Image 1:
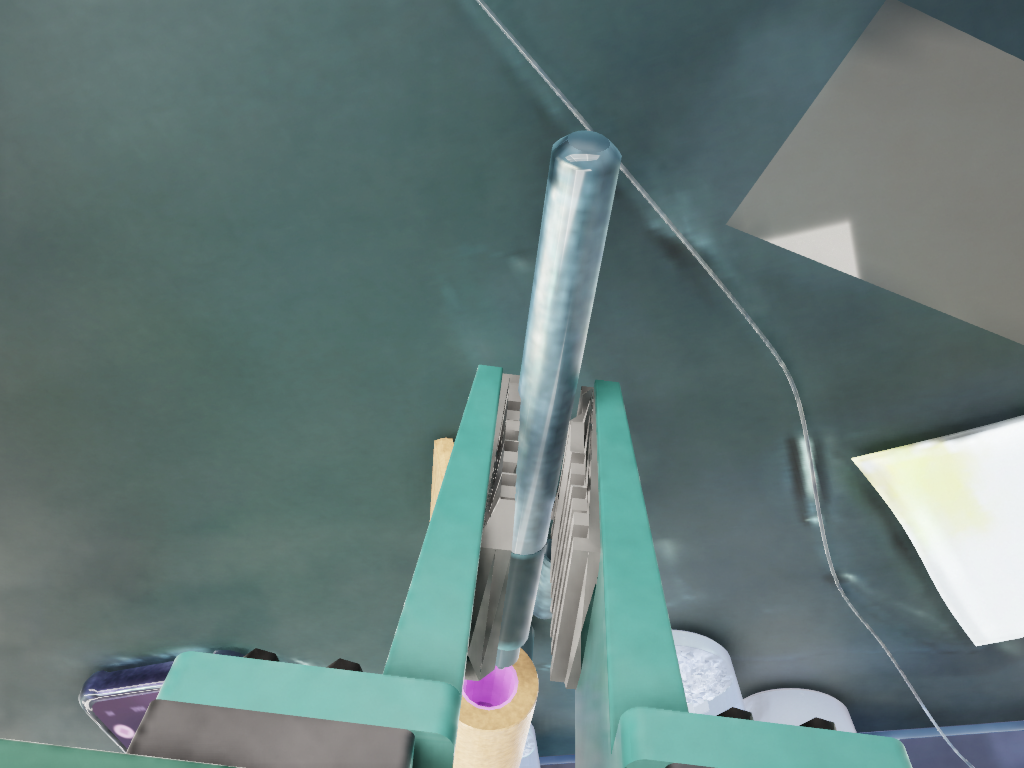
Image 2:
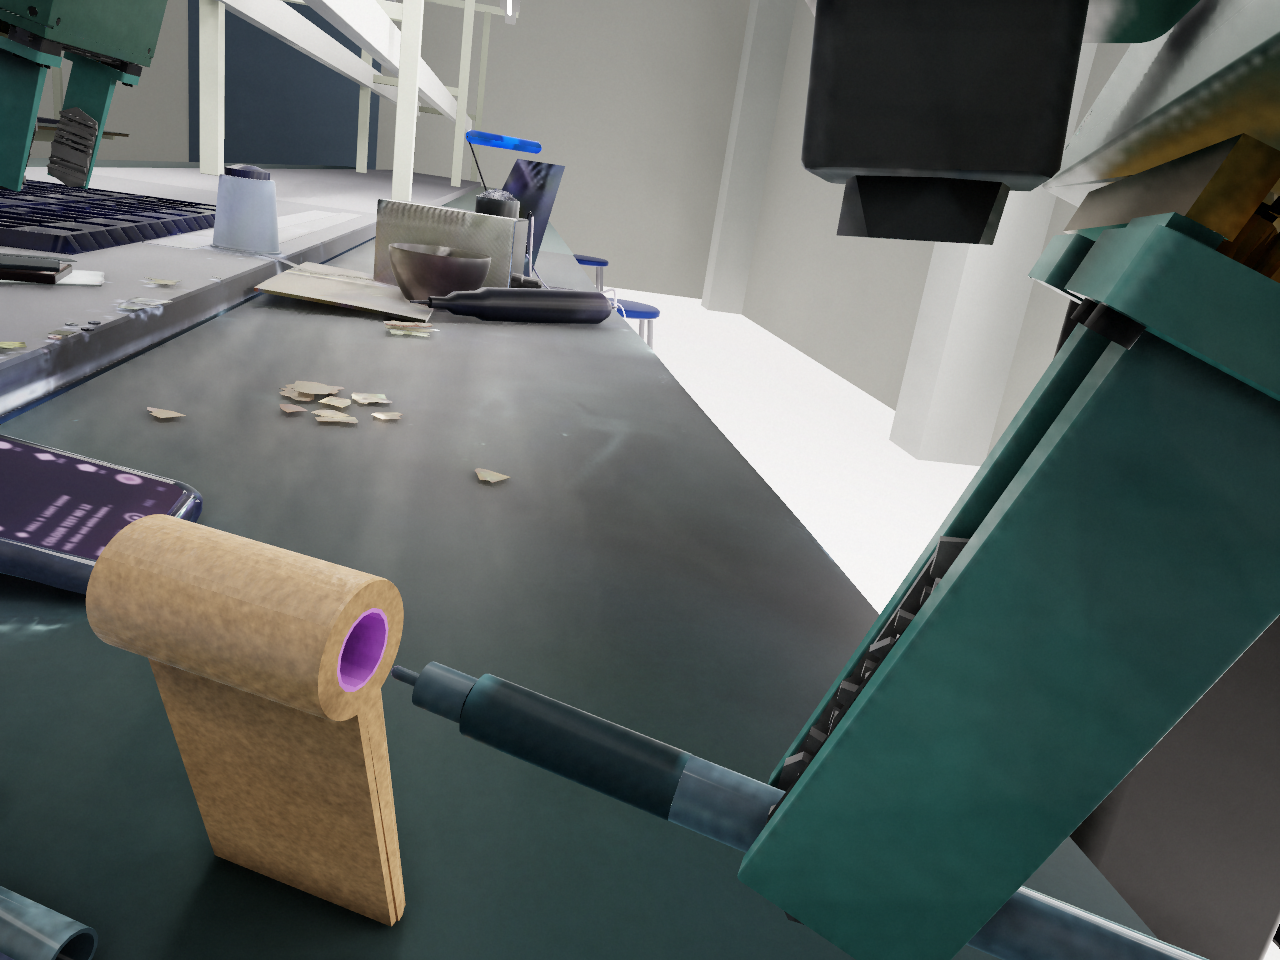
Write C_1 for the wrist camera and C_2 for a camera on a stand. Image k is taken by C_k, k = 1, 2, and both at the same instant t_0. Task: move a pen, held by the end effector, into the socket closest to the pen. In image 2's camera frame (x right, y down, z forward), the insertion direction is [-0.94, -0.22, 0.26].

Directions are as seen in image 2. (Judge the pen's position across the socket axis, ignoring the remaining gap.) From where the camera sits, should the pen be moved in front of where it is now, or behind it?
behind
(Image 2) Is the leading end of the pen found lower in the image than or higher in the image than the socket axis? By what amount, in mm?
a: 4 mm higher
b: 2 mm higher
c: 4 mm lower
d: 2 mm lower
d
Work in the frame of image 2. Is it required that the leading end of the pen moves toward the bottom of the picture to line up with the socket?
No
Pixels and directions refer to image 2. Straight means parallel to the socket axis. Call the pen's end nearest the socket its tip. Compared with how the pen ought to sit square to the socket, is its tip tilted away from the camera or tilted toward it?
Toward it
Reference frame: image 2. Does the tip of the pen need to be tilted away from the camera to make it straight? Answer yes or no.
yes
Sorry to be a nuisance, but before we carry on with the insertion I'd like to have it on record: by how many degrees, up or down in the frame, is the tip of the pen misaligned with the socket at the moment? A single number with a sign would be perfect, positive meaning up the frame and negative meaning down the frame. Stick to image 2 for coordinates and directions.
+4°
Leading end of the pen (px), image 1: (500, 667)
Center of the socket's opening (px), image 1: (488, 681)
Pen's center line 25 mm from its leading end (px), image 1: (512, 599)
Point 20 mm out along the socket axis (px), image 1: (495, 637)
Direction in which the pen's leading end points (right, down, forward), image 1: [-0.10, 0.72, 0.68]
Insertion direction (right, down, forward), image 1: [-0.09, 0.67, 0.74]
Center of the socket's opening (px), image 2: (363, 649)
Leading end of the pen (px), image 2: (392, 670)
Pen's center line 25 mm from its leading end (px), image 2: (544, 732)
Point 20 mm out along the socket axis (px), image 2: (482, 687)
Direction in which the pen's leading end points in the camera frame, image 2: [-0.92, -0.30, 0.23]
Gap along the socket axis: 6 mm
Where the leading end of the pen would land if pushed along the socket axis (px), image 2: (355, 658)
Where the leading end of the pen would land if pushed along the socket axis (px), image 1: (498, 680)
